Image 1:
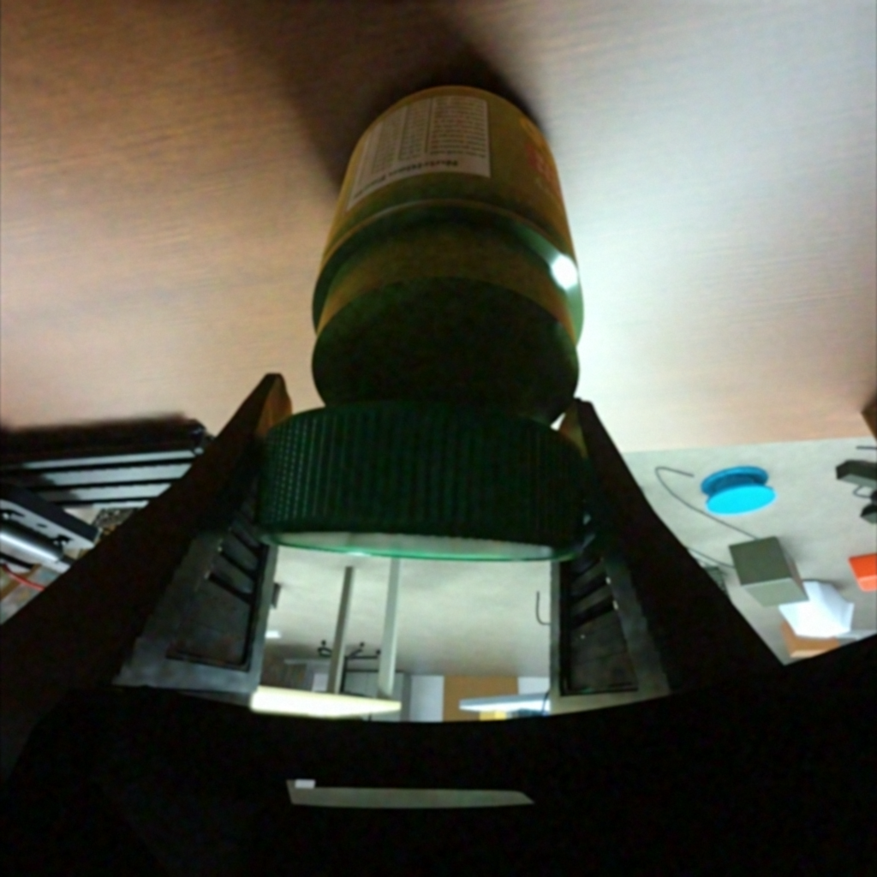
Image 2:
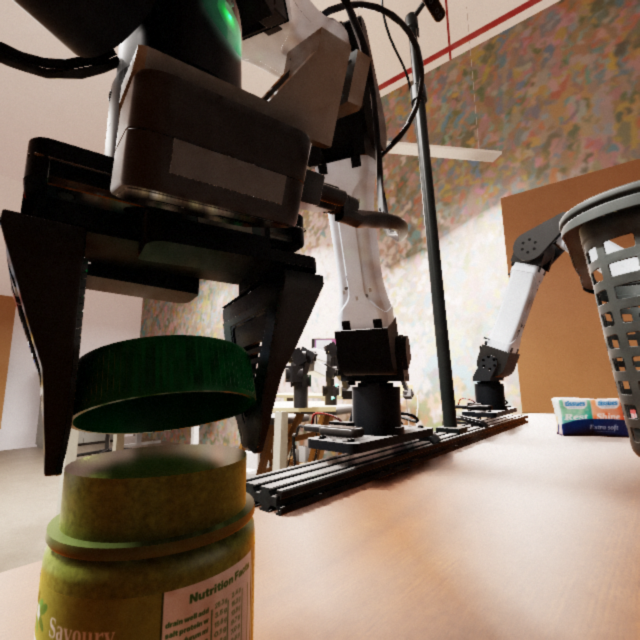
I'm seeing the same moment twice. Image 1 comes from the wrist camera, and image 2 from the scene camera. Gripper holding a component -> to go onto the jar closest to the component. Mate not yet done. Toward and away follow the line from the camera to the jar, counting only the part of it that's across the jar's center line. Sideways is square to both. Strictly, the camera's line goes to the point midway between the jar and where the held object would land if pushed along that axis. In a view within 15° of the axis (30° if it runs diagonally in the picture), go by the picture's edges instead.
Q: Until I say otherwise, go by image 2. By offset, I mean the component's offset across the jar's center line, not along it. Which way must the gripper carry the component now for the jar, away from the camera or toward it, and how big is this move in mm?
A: Toward the camera, 7.6 mm.
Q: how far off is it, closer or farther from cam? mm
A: farther, 7.6 mm
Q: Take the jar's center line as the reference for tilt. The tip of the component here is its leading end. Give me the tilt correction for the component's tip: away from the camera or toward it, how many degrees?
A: Away from the camera, 16°
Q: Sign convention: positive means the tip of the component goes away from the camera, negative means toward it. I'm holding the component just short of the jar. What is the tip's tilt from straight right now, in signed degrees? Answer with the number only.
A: -16
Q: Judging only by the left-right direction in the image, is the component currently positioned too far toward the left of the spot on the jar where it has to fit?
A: No
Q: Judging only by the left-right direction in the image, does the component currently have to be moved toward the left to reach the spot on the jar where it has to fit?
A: Yes
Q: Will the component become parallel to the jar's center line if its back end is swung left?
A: No
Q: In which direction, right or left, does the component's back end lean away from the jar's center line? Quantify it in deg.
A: 5 degrees left
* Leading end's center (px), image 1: [424, 458]
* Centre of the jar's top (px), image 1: [444, 389]
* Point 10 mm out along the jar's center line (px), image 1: [443, 425]
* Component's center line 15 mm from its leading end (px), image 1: [420, 526]
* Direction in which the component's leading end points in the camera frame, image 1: [0.05, -0.95, 0.30]
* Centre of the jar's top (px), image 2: [162, 457]
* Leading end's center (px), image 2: [169, 415]
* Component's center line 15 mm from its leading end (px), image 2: [168, 377]
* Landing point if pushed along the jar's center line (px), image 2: [167, 453]
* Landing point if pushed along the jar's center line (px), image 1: [428, 407]
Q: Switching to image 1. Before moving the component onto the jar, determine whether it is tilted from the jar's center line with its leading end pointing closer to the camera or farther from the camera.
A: Closer
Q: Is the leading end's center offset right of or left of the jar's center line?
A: Left
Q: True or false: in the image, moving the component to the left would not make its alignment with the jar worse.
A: False
